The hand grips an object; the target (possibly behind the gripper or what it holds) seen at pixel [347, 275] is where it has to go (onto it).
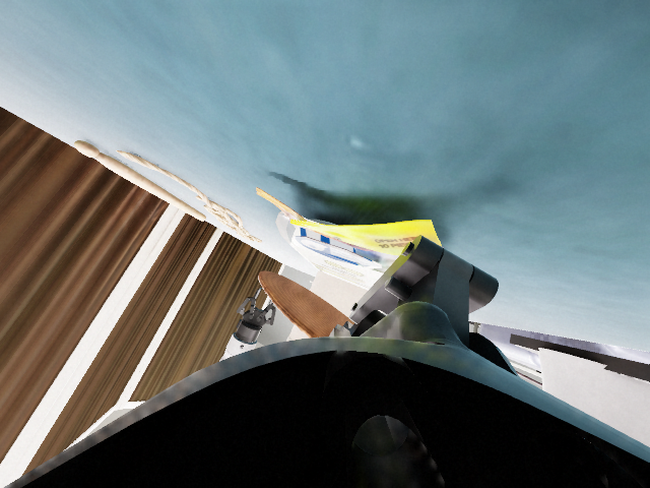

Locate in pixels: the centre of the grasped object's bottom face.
(330, 315)
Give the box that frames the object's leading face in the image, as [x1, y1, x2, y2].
[260, 270, 407, 383]
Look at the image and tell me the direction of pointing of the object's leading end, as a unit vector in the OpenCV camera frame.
[0.56, -0.82, 0.12]
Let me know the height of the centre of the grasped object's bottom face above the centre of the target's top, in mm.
44 mm
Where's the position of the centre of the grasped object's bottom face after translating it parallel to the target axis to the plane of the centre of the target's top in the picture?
(346, 274)
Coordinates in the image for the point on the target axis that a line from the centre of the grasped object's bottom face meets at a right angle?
(332, 316)
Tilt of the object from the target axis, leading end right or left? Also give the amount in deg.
Right, 12.3°
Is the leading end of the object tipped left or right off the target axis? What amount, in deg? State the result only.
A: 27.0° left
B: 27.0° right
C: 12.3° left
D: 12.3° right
D
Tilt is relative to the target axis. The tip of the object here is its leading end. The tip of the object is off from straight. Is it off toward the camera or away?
toward
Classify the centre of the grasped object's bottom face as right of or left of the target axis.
Left
